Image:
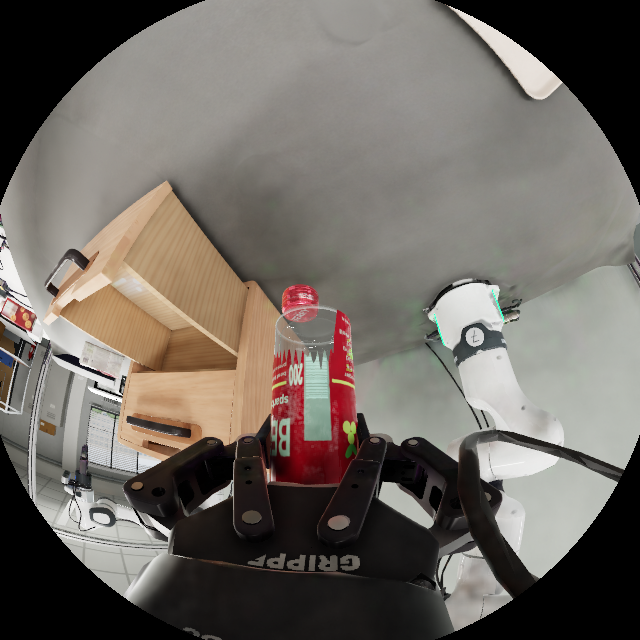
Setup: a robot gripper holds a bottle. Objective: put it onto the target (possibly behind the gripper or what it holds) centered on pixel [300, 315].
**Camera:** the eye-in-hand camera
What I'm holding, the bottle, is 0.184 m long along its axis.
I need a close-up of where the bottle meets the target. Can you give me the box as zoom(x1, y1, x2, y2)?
zoom(210, 270, 390, 450)
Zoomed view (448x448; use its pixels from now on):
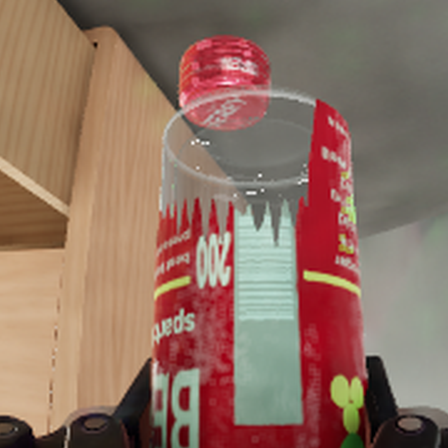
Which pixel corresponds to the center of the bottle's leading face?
[255, 131]
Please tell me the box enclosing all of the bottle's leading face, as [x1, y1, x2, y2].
[170, 80, 340, 171]
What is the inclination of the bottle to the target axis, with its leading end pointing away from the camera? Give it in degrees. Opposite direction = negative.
3
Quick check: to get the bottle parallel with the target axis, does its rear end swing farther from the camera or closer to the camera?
Farther
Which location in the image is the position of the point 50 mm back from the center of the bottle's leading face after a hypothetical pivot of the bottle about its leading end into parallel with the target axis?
[257, 299]
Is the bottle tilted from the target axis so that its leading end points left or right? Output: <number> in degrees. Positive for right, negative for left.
0
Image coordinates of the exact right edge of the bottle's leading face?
[339, 132]
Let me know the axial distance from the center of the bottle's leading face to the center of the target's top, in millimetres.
6.5 mm
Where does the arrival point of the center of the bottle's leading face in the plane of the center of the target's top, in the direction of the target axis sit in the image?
[255, 112]
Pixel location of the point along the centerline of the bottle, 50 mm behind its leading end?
[257, 297]
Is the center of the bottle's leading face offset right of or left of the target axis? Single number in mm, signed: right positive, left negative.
9.4
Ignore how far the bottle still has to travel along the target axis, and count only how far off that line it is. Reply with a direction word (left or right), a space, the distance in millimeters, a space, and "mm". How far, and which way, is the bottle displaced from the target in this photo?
right 9.4 mm
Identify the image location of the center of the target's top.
[224, 112]
